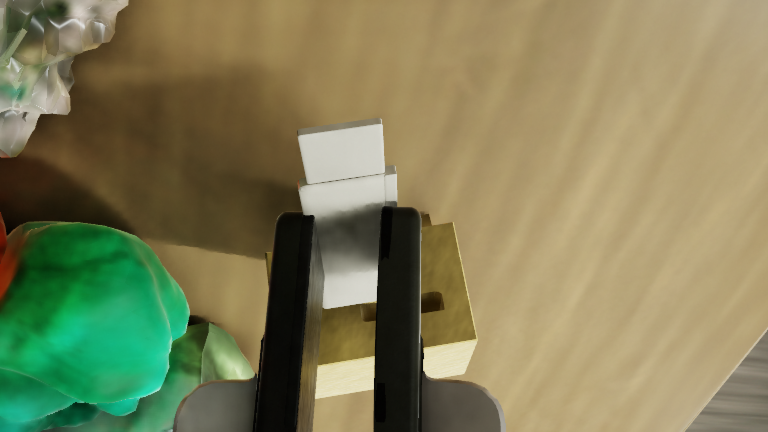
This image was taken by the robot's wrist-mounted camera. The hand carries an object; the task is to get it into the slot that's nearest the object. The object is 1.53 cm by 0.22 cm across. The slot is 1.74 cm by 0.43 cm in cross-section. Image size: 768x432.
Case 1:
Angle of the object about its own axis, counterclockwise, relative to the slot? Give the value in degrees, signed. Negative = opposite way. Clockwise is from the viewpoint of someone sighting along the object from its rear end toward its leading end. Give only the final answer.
0.4
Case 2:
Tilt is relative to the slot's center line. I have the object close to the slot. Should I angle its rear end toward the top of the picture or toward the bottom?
Bottom
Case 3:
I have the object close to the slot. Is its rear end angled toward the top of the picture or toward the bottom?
Top
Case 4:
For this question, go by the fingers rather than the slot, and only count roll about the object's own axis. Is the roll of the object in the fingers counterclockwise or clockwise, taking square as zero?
Counterclockwise
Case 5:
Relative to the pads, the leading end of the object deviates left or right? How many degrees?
0.1° right
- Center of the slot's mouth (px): (402, 306)
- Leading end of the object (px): (359, 300)
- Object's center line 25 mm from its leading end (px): (352, 237)
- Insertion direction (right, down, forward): [0.04, 0.35, 0.94]
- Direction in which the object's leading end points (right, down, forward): [0.02, 0.53, 0.85]
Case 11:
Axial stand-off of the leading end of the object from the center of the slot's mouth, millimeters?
Can't tell exactly when looking along the axis: probably 0 to 12 mm. A look from the side would help.
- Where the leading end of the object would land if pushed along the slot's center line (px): (361, 307)
